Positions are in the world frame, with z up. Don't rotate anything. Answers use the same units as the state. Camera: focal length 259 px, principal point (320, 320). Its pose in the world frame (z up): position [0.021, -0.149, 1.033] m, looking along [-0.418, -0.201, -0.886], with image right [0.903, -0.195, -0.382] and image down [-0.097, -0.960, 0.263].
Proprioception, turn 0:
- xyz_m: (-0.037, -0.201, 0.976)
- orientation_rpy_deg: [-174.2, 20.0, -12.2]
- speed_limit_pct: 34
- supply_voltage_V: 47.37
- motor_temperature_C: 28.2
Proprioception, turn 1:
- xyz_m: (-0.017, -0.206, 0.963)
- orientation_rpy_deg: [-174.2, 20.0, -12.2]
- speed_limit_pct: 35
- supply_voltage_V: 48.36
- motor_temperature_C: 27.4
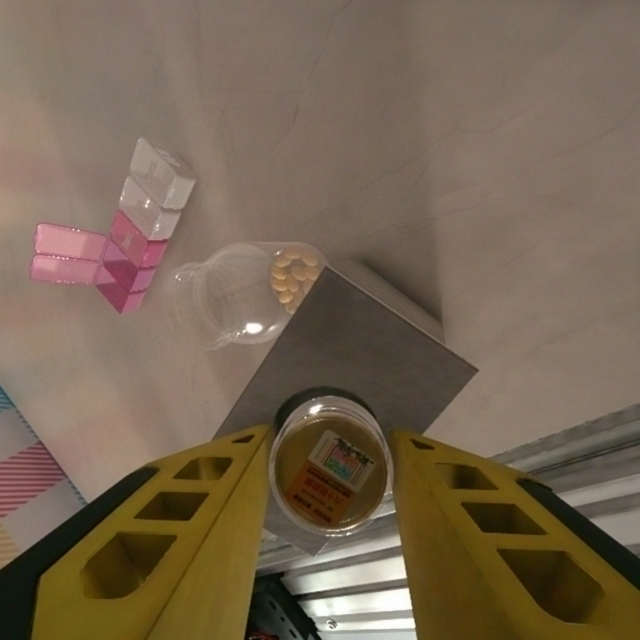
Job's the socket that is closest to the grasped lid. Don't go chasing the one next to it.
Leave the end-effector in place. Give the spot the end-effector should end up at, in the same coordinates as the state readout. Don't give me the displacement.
(-0.017, -0.206, 0.963)
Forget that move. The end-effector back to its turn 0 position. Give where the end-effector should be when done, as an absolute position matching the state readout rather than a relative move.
(-0.037, -0.201, 0.976)
